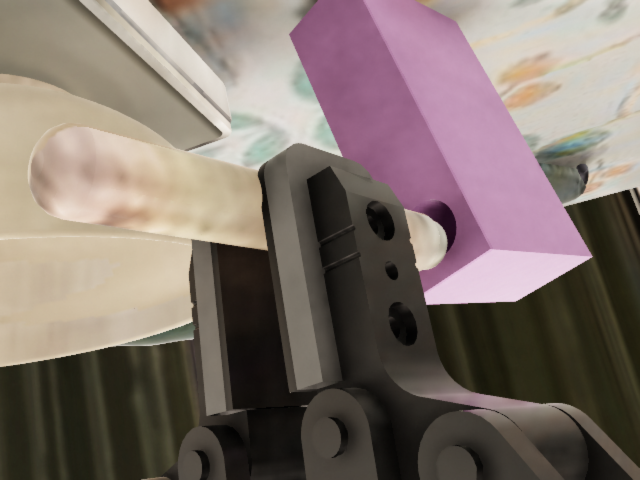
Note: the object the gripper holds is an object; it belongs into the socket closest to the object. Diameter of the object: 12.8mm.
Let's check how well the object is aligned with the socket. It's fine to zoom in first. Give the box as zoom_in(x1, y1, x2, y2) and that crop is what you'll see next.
zoom_in(380, 160, 530, 310)
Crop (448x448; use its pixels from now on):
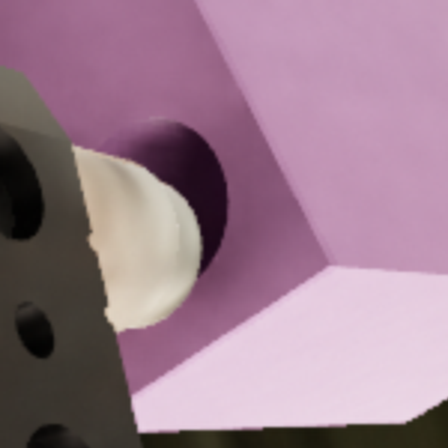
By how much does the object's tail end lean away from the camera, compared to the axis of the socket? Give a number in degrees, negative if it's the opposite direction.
0
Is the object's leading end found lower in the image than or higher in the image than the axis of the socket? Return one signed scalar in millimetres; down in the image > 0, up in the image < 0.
+4
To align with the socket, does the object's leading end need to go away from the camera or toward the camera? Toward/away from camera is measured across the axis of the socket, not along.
away
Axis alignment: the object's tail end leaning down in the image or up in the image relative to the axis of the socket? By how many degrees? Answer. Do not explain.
up, 4°
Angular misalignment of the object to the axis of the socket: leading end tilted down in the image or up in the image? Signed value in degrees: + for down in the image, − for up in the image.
+4
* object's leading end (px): (145, 255)
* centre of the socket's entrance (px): (150, 208)
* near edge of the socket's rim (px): (228, 214)
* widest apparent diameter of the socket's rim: 181 px
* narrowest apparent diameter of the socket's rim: 149 px
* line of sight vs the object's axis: 35°
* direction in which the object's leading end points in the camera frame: [0.69, 0.12, 0.72]
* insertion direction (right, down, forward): [0.70, 0.05, 0.71]
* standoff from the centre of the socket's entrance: 2 mm
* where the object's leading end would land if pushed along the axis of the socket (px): (162, 256)
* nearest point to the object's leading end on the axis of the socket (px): (133, 206)
